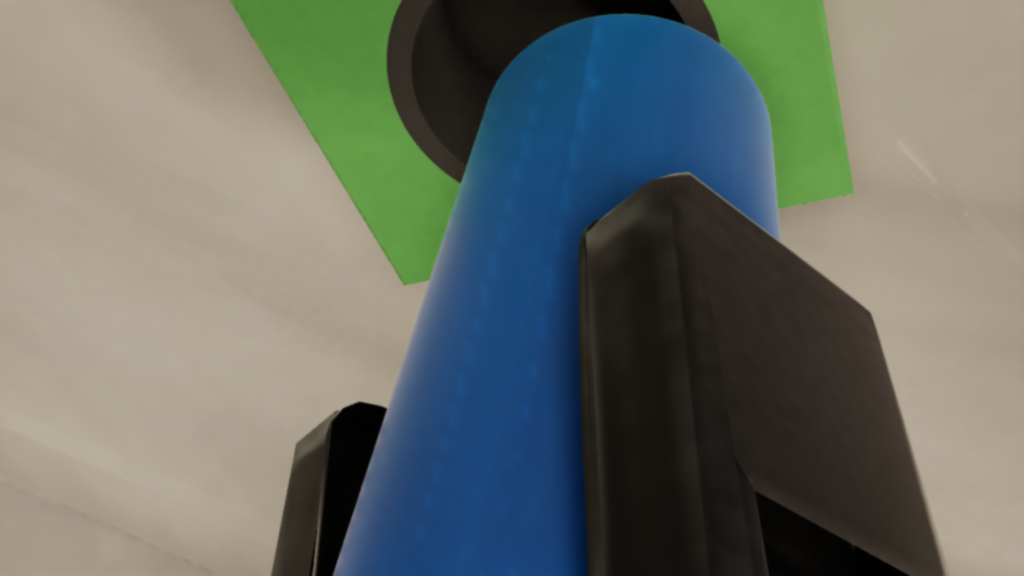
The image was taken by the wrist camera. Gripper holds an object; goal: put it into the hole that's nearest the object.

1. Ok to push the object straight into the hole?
Not yet. Tilt the object's back end 3.0° to the right and 2.5° away from the viewer, pivoting on its leading end. Move the object 8.6 mm to the left and 5.9 mm away from the viewer. Then slide it straight in.
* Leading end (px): x=624, y=142
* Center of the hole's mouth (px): x=552, y=82
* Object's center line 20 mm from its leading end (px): x=609, y=268
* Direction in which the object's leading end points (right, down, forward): [0.15, -0.67, 0.73]
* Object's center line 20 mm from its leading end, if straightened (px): x=620, y=276
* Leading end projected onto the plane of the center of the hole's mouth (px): x=627, y=45
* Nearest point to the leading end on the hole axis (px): x=539, y=180
